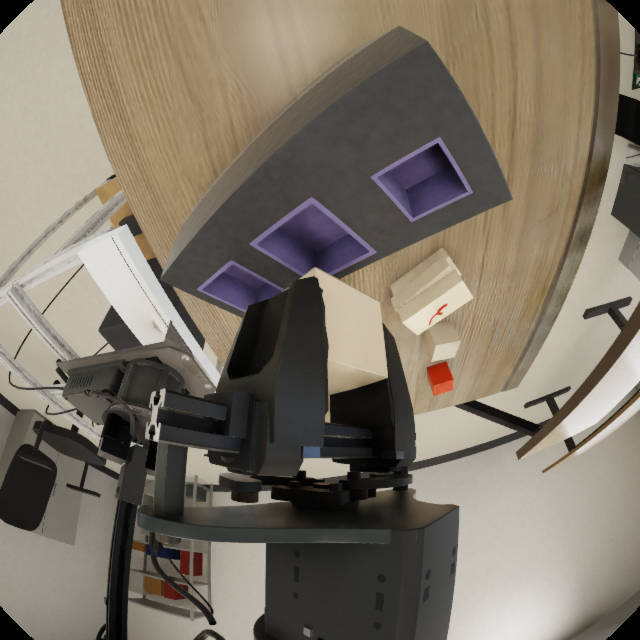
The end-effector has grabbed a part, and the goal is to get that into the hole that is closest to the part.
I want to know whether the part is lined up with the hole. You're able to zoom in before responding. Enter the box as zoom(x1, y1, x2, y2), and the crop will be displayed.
zoom(200, 150, 400, 350)
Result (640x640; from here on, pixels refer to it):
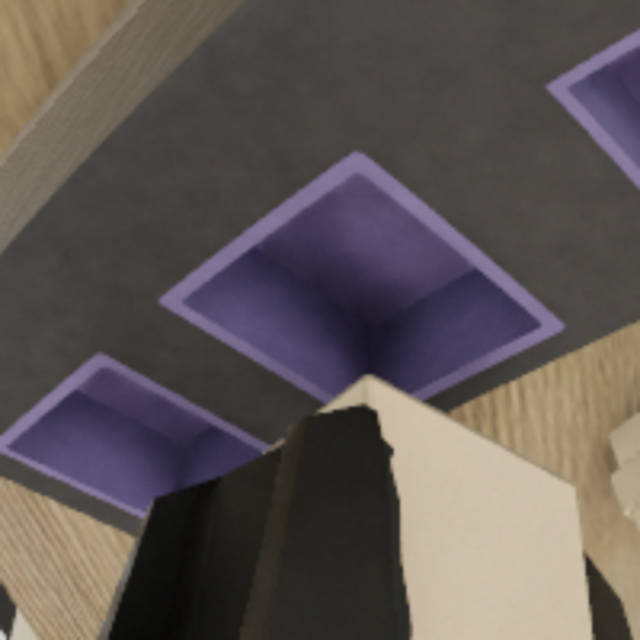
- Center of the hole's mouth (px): (362, 310)
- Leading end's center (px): (390, 485)
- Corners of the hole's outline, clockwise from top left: (179, 302), (356, 169), (545, 325), (366, 417)
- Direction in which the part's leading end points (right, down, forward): [-0.01, -0.87, 0.49]
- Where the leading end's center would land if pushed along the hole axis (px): (398, 311)
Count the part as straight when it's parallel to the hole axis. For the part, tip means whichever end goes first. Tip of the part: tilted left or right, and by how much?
Left by 3°
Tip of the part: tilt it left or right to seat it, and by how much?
Right by 3°
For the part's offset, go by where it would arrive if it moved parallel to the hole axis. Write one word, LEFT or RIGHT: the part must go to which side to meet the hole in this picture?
LEFT
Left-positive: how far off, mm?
-4.6 mm
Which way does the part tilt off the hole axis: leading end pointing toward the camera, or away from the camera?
Away
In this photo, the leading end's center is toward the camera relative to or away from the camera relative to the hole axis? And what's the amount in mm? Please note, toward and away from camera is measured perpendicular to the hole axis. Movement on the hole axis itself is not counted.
0.4 mm toward
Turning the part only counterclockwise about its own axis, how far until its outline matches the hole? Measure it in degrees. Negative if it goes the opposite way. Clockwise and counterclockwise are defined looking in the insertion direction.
-6
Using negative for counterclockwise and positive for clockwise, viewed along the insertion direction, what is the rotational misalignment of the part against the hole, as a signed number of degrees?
-6°
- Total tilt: 3°
